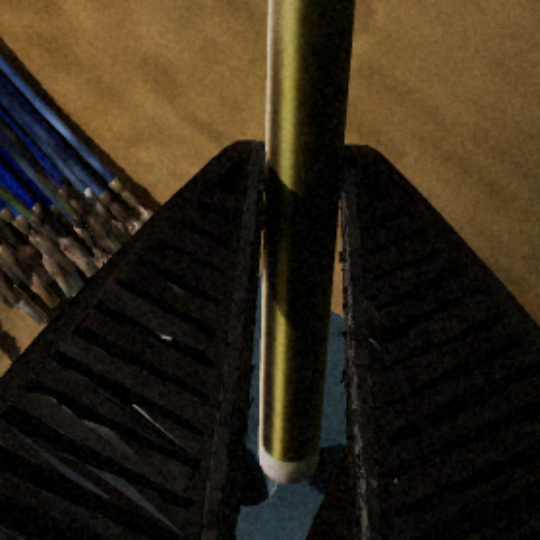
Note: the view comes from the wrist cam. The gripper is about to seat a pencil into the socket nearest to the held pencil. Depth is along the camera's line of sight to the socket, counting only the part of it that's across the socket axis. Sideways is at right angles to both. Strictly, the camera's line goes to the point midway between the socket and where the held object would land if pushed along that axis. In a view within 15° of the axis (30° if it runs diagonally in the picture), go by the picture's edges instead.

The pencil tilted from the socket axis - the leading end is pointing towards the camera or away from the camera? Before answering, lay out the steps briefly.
Leading end at [288, 458]
50 mm back along its center line: [299, 244]
If it were straight, that would be at [401, 242]
The difference has a component of 41.9 px towards the camera
At about 6.34 px/mm, that's 41.9 / 6.34 = 6.6 mm
Its back end leans asin(6.6 / 50) = 8° that way, so its leading end points away from the camera
Answer: Away
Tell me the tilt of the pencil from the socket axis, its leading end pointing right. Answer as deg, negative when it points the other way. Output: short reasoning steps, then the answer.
Leading end at [288, 458]
50 mm back along its center line: [299, 244]
If it were straight, that would be at [401, 242]
The difference has a component of 89.5 px left
At about 8.47 px/mm, that's 89.5 / 8.47 = 10.6 mm
Its back end leans asin(10.6 / 50) = 12° that way, so its leading end points right
Answer: +12
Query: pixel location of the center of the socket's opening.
[243, 469]
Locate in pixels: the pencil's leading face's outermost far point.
[300, 432]
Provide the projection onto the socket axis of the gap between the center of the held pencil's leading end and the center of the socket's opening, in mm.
4.9
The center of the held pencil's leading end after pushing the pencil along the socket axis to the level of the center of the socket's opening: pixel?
[279, 475]
